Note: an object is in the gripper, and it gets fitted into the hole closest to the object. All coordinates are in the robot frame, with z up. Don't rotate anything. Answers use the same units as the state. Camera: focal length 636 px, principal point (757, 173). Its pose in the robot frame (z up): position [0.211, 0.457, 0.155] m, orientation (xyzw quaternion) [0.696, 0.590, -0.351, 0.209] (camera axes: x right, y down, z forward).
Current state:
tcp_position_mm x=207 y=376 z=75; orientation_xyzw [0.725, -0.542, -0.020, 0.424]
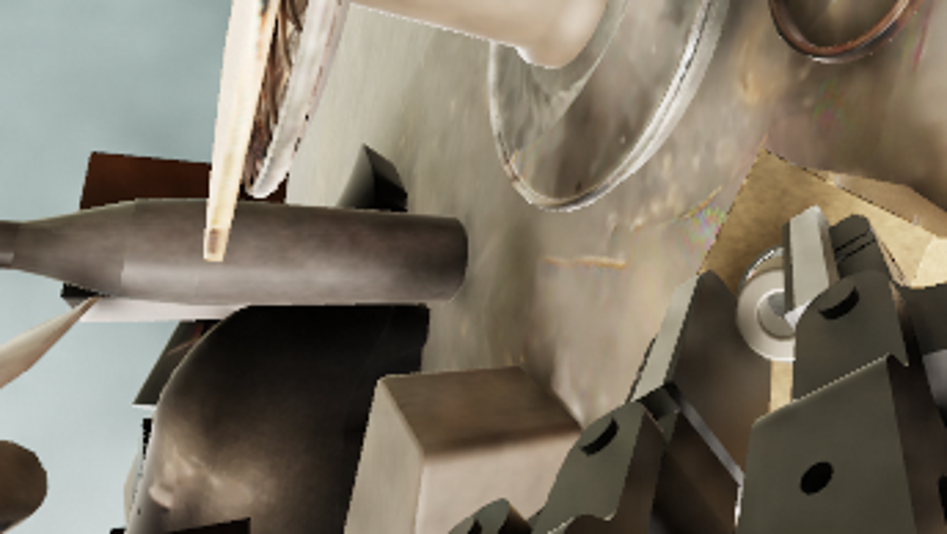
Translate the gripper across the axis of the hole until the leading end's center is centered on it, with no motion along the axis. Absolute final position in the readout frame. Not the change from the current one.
x=208 y=377 z=74
